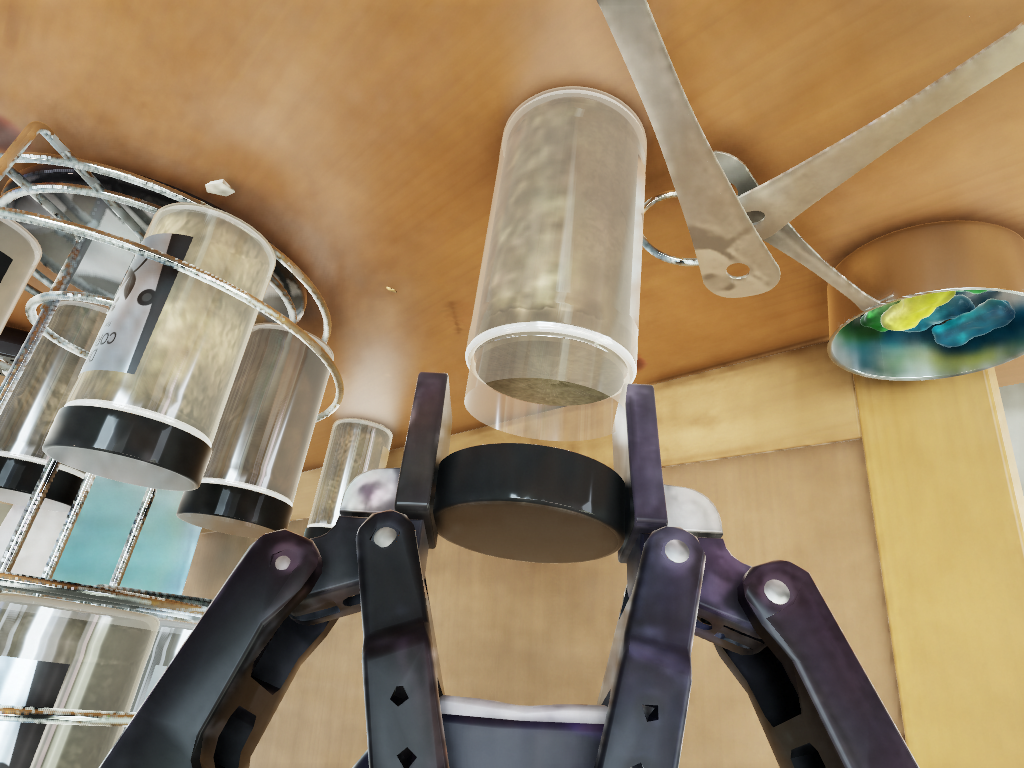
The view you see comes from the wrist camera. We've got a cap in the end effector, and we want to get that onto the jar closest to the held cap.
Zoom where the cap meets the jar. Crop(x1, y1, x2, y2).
crop(390, 320, 680, 610)
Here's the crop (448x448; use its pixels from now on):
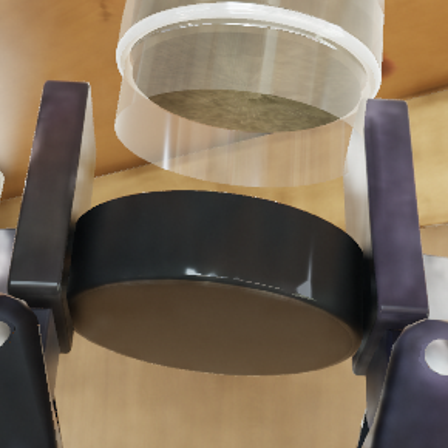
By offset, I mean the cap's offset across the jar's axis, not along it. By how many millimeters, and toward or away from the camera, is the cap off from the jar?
2 mm away from the camera.
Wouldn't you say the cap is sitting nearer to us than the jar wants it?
No
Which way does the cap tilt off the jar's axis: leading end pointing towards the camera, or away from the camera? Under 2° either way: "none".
Away
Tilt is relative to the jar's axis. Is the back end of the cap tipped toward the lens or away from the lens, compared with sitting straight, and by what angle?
Toward the lens, 6°
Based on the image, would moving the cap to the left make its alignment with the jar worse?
Yes
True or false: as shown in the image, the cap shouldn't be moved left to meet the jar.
True
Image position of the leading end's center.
(217, 253)
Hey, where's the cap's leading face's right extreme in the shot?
(363, 269)
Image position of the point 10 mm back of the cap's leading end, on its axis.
(210, 316)
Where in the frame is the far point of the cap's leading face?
(212, 302)
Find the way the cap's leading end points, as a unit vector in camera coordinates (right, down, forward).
[0.11, -0.85, 0.51]
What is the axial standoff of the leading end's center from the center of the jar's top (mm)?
27 mm
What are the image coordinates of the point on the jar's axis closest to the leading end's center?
(227, 251)
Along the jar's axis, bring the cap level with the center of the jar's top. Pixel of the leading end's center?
(235, 91)
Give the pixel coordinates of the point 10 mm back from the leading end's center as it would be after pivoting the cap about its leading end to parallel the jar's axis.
(209, 318)
